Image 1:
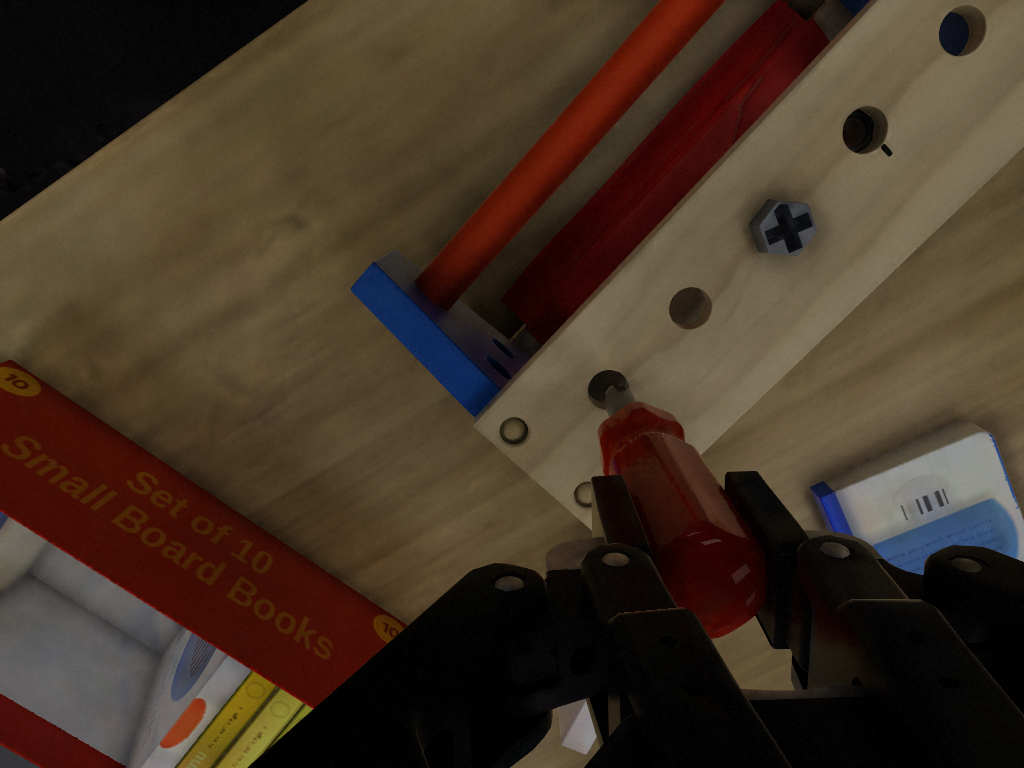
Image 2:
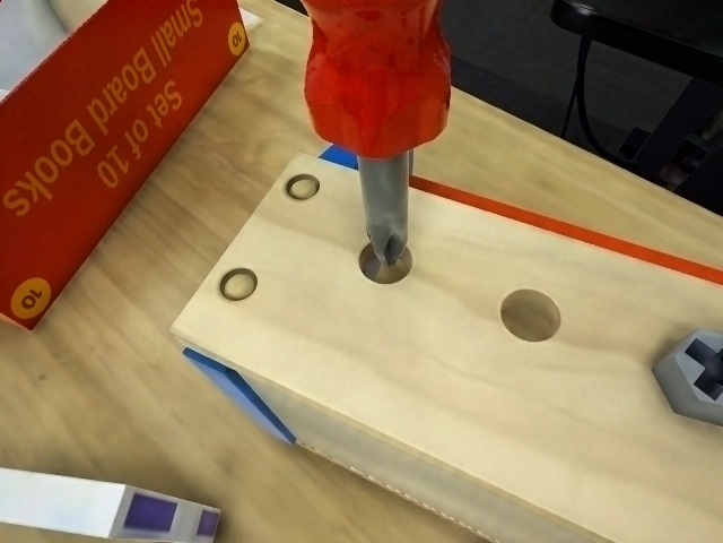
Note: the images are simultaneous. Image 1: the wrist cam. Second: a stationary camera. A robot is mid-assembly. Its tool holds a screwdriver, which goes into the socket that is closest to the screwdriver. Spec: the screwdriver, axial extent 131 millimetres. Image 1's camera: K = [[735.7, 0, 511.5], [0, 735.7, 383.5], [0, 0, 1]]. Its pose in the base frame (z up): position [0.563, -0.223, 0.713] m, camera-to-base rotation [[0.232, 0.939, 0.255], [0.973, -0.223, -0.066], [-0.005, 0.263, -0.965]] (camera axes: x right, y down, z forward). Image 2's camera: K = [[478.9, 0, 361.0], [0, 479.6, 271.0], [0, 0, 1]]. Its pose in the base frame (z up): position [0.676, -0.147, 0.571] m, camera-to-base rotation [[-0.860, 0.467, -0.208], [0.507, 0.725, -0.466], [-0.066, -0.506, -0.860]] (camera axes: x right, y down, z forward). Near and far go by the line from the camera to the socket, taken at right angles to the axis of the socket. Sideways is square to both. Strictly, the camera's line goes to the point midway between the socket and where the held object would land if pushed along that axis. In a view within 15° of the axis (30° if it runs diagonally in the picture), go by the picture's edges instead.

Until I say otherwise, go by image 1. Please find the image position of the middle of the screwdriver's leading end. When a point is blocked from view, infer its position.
x=613, y=390
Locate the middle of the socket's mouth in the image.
x=608, y=390
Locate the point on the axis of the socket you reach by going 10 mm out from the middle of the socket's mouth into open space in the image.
x=612, y=397
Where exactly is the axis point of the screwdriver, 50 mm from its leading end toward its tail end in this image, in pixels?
x=637, y=439
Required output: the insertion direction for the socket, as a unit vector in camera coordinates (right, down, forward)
[0.00, -0.26, 0.96]
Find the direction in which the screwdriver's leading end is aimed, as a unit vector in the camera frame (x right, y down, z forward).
[0.00, -0.28, 0.96]
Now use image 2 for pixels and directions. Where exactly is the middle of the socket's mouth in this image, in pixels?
x=385, y=260
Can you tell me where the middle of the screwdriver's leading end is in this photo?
x=388, y=260
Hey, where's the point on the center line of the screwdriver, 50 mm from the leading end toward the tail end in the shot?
x=381, y=119
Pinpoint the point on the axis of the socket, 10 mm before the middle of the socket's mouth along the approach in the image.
x=384, y=240
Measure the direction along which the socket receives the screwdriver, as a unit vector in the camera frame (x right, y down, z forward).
[0.07, 0.51, 0.86]
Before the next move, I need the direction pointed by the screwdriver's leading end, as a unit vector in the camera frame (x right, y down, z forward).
[0.08, 0.50, 0.86]
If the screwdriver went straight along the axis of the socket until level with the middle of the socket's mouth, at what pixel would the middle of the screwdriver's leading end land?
x=389, y=264
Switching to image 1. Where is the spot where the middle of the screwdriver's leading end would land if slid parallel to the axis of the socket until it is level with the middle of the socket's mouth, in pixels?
x=613, y=388
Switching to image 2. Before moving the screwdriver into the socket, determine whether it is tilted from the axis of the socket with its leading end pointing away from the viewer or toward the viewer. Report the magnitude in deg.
away, 1°
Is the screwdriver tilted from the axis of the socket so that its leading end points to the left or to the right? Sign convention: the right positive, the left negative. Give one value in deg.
1
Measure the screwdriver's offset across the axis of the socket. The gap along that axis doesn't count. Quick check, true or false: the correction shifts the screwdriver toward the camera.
False
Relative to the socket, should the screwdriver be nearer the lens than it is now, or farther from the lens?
Farther
